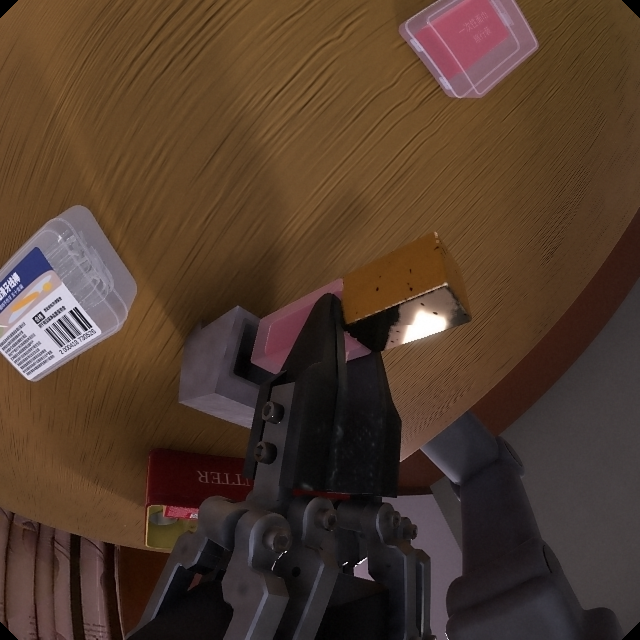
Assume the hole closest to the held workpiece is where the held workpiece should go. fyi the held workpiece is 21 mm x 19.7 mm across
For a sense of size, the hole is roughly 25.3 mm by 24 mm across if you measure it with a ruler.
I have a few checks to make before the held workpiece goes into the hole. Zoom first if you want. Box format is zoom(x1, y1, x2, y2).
zoom(190, 160, 450, 420)
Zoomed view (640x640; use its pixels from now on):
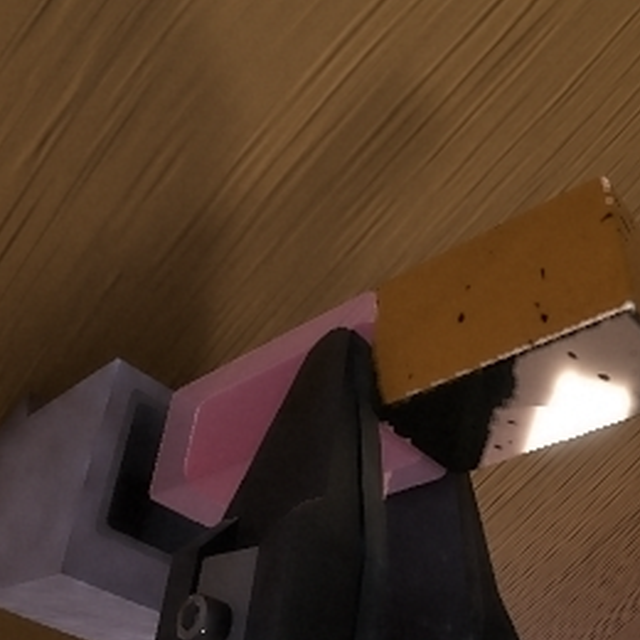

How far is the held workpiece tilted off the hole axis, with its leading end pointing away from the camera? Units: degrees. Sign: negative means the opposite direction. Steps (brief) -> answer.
Leading end at (202, 466)
50 mm back along its center line: (440, 371)
If it were straight, that would be at (439, 374)
The difference has a component of 2.8 px farther from the camera
At about 3.65 px/mm, that's 2.8 / 3.65 = 0.8 mm
Its back end leans asin(0.8 / 50) = 1° that way, so its leading end points closer to the camera
Answer: -1

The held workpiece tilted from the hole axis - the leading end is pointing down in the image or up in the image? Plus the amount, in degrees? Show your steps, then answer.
Leading end at (202, 466)
50 mm back along its center line: (440, 371)
If it were straight, that would be at (439, 374)
The difference has a component of 3.0 px up in the image
At about 7.54 px/mm, that's 3.0 / 7.54 = 0.4 mm
Its back end leans asin(0.4 / 50) = 0° that way
Answer: 0 deg

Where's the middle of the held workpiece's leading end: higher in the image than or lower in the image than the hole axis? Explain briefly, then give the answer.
Leading end at (202, 466), hole at (174, 486)
Gap along the axis ≈ 9.4 mm
Pushed straight in, it lands at (171, 478)
Its miss has a component of 8.6 px up in the image
Scale that way ≈ 5.45 px/mm
Offset = 8.6 / 5.45 = 1.6 mm
Answer: Higher

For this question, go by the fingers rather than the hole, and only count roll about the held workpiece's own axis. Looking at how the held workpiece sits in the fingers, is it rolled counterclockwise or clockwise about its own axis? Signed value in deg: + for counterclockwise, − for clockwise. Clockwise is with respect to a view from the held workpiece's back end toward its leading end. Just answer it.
0

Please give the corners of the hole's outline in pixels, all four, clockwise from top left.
(138, 399), (234, 454), (212, 573), (104, 525)

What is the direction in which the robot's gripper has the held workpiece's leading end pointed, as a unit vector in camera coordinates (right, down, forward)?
[-0.73, 0.32, 0.61]

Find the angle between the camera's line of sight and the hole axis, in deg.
39 deg

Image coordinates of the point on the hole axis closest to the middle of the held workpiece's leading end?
(206, 475)

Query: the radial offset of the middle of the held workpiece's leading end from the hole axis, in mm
1.6 mm
